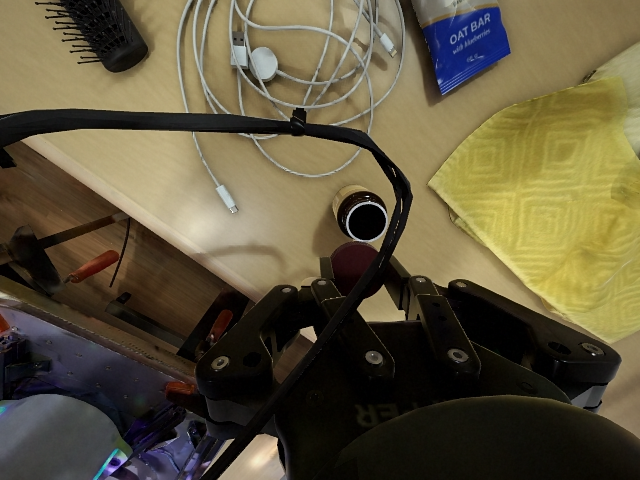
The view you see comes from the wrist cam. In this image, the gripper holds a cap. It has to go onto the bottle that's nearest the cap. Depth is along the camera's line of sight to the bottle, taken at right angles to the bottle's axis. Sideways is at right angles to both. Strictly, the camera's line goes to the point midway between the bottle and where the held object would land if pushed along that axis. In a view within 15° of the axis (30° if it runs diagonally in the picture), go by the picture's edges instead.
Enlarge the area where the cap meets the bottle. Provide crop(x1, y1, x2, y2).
crop(280, 160, 450, 330)
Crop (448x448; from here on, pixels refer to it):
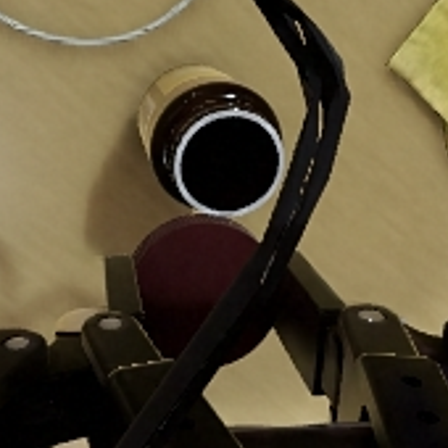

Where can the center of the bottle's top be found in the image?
(229, 165)

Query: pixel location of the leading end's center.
(198, 285)

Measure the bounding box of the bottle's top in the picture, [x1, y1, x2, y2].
[174, 110, 284, 217]

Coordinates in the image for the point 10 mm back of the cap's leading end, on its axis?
(205, 298)

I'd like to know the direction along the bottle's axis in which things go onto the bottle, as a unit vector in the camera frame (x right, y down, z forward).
[-0.02, -0.33, 0.95]

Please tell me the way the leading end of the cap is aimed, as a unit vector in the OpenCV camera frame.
[-0.03, -0.21, 0.98]

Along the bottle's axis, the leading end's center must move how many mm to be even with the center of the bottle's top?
Unclear at this size: about 30 to 51 mm. A closer look would settle it.

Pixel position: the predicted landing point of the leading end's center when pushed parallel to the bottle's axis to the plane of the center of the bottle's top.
(181, 239)

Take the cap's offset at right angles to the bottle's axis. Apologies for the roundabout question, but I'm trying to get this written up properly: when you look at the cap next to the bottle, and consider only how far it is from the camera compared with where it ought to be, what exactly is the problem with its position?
It's too far from the camera

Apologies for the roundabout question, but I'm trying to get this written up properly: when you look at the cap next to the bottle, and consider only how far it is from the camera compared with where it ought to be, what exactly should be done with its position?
Move it closer to the camera

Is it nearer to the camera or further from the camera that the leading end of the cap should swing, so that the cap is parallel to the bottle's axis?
nearer

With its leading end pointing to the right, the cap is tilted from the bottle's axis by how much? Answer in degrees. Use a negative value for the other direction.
-4
